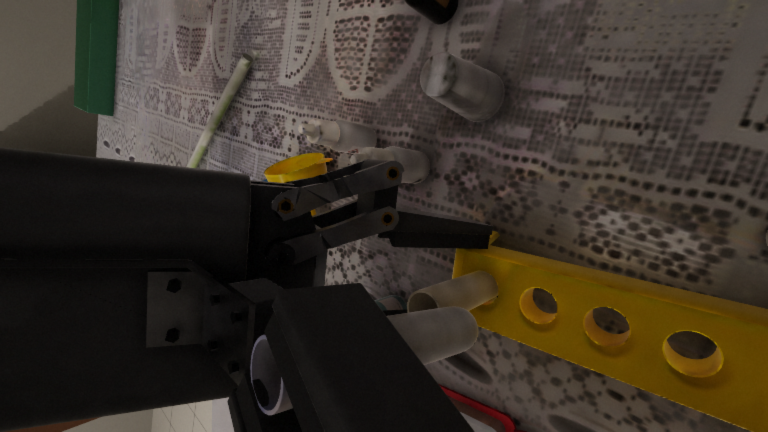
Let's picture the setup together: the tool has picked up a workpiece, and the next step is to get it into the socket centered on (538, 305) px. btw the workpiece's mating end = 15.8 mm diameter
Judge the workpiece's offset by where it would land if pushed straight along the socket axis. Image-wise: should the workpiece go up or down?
Down

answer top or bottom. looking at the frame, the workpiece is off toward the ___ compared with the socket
top

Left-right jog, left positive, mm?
-10.5 mm

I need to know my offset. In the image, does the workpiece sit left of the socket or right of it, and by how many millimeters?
Left of it, 10.5 mm

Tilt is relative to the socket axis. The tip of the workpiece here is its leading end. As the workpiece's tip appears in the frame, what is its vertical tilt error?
Tip tilted down

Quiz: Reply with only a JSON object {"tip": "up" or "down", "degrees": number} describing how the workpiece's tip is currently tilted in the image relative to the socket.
{"tip": "down", "degrees": 5}

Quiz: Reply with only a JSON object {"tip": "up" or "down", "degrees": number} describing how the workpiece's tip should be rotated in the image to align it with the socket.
{"tip": "up", "degrees": 5}

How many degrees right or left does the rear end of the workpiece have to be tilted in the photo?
8° right.

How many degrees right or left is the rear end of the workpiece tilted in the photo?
8° left.

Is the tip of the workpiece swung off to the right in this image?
Yes.
